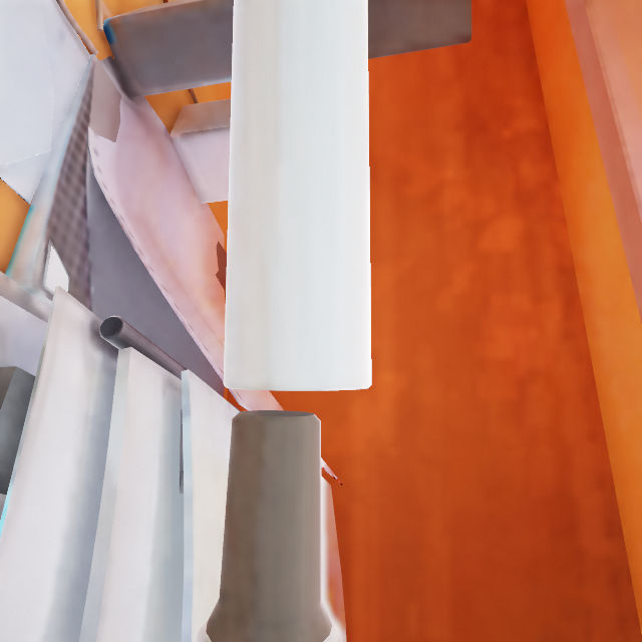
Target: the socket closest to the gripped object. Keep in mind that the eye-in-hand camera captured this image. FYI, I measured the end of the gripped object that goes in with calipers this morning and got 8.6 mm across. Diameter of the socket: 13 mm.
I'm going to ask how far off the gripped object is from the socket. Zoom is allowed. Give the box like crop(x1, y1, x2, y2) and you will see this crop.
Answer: crop(80, 242, 480, 642)
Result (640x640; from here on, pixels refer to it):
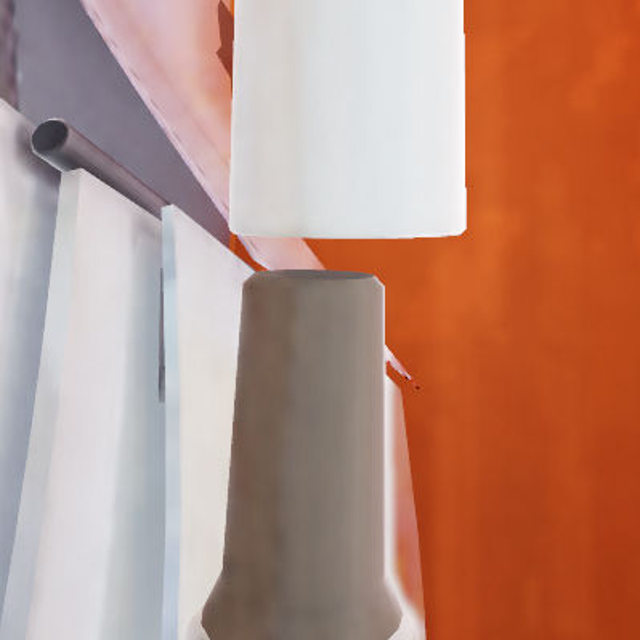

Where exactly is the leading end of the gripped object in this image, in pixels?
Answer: [314, 274]

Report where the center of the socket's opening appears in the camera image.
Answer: [348, 231]

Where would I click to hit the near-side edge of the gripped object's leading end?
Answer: [312, 280]

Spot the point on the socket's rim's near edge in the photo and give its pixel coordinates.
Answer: [350, 235]

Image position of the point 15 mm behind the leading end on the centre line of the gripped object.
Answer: [305, 542]

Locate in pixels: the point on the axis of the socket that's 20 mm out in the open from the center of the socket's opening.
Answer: [348, 556]

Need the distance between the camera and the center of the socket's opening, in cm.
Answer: 5.4 cm

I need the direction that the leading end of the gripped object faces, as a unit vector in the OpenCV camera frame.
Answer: [0.03, -1.00, 0.09]

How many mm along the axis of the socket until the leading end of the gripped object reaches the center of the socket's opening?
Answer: 2.3 mm

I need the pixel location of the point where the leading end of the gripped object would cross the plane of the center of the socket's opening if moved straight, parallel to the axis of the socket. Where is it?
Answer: [314, 234]

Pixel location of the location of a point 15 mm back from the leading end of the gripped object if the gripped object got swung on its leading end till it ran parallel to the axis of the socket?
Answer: [313, 542]

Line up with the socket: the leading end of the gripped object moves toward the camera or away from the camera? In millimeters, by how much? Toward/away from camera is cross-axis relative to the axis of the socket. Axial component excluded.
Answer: Hard to tell from this view: somewhere between 2.0 mm away and 13.0 mm away. I'd look again from closer, or from another side.

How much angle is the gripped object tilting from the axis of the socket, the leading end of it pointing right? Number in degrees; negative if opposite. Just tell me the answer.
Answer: 1.8

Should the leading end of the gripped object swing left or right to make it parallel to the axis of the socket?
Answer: Left
